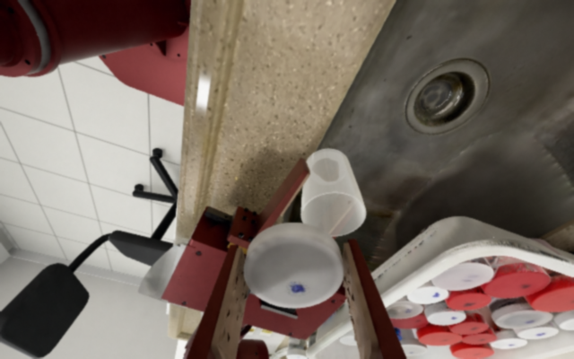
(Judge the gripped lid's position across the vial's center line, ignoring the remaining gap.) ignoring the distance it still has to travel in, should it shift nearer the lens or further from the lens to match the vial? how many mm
further from the lens, 11.9 mm
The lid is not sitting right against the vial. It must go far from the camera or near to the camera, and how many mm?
Far from the camera, by 11.9 mm.
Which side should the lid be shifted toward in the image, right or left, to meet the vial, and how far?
Right, 21.6 mm
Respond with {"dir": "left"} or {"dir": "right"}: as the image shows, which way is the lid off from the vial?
{"dir": "left"}
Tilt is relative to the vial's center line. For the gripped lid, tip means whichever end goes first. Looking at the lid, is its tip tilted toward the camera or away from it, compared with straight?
away
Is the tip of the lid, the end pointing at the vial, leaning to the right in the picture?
No
